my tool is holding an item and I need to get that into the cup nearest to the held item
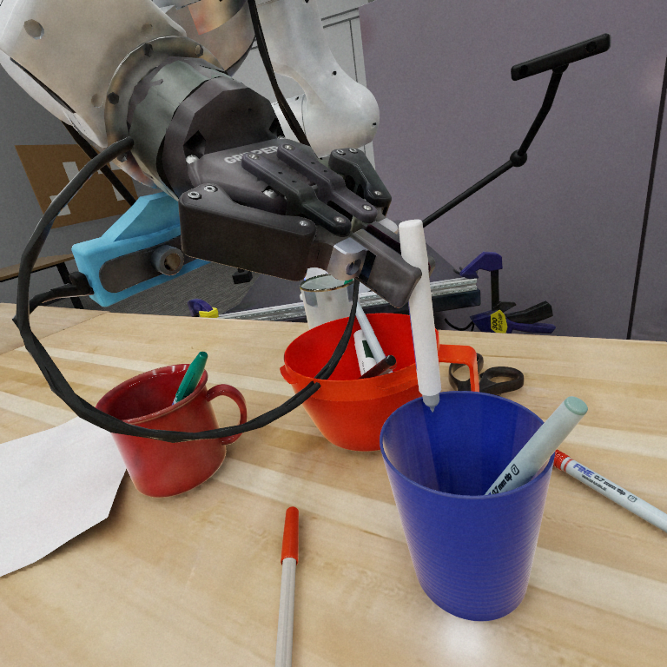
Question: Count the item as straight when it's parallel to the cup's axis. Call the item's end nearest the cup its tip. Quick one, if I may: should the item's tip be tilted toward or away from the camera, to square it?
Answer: Toward
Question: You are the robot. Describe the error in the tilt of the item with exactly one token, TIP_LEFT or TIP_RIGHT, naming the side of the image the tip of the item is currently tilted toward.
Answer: TIP_RIGHT
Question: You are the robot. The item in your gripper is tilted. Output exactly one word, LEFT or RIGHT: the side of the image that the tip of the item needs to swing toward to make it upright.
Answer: LEFT
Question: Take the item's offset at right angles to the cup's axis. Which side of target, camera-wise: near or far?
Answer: Far.
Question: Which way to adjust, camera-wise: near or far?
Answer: Near.
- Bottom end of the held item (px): [432, 411]
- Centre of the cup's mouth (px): [461, 434]
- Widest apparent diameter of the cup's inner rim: 169 px
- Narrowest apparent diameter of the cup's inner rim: 102 px
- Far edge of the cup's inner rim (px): [456, 392]
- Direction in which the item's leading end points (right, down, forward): [0.20, 0.88, 0.43]
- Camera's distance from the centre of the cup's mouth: 21.4 cm
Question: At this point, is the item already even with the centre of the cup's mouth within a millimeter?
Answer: Yes
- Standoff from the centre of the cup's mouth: 0 mm
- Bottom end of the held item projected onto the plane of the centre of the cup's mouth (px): [432, 411]
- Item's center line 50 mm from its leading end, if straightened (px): [425, 327]
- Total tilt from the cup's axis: 4°
